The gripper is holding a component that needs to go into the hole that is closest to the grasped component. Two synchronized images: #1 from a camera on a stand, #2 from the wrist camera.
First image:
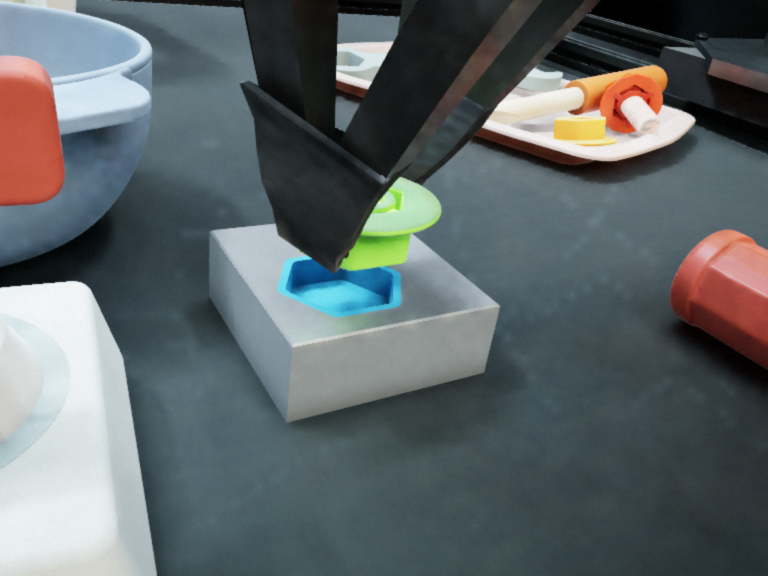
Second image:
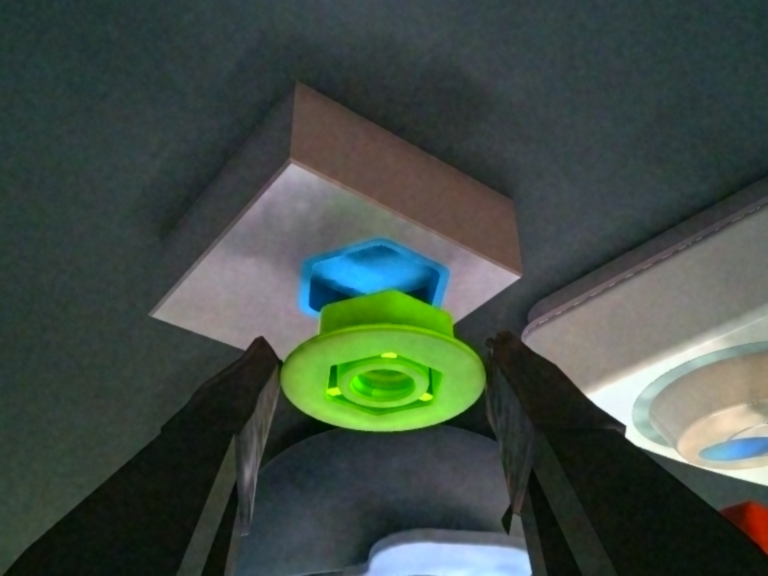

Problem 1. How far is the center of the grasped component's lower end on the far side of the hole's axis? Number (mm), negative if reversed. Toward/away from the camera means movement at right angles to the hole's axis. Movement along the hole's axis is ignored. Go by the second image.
-2.7
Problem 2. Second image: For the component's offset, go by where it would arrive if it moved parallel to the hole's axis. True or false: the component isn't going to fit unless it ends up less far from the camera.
False
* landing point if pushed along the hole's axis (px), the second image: (382, 282)
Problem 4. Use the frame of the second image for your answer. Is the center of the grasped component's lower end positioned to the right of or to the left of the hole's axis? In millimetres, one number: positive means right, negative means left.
1.9
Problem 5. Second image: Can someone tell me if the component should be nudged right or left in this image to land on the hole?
It should be nudged left.
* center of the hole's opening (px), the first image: (341, 281)
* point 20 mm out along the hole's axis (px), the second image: (373, 377)
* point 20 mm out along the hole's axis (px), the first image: (349, 203)
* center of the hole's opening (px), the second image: (372, 290)
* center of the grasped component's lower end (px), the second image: (383, 330)
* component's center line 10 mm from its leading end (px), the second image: (383, 376)
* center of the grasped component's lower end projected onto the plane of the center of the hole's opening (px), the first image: (347, 288)
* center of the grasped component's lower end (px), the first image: (352, 244)
